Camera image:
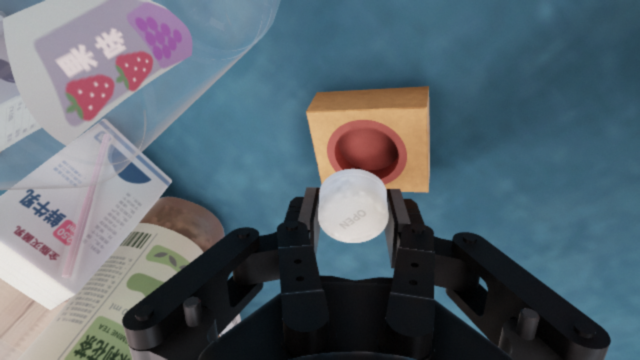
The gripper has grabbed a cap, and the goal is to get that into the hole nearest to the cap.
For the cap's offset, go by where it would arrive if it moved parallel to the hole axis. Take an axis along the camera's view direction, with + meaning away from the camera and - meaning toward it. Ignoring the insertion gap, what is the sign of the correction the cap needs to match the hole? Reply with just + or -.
-
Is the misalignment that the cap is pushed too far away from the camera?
Yes
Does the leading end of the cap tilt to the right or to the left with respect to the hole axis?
Left
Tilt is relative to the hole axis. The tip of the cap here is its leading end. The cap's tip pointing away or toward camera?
away
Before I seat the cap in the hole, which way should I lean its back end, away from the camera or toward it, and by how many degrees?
Away from the camera, by 3 degrees.
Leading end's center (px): x=352, y=196
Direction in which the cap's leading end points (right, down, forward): [0.06, -0.60, 0.80]
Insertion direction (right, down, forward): [0.25, -0.61, 0.76]
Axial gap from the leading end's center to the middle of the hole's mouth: 27.2 mm
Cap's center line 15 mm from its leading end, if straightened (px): x=346, y=216
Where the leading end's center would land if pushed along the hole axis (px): x=361, y=164
